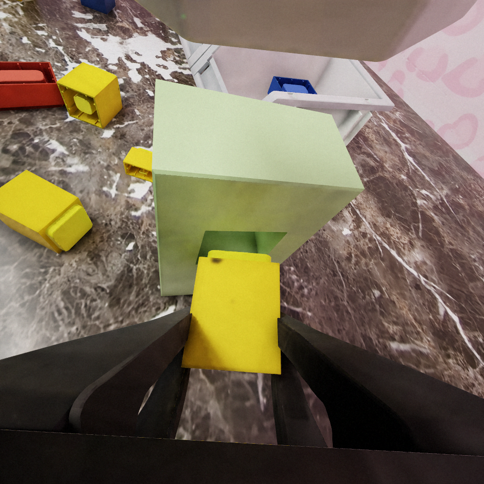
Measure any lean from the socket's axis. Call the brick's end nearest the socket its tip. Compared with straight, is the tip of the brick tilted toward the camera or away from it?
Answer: The tip is tilted 3° away from the camera.

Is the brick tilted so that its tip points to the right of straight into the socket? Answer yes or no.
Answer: yes

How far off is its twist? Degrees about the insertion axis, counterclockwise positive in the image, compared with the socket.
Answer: +13

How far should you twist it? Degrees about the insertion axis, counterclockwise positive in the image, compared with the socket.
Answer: -13

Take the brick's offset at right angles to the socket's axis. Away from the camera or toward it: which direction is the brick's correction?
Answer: Away from the camera.

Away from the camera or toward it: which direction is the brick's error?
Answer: Toward the camera.
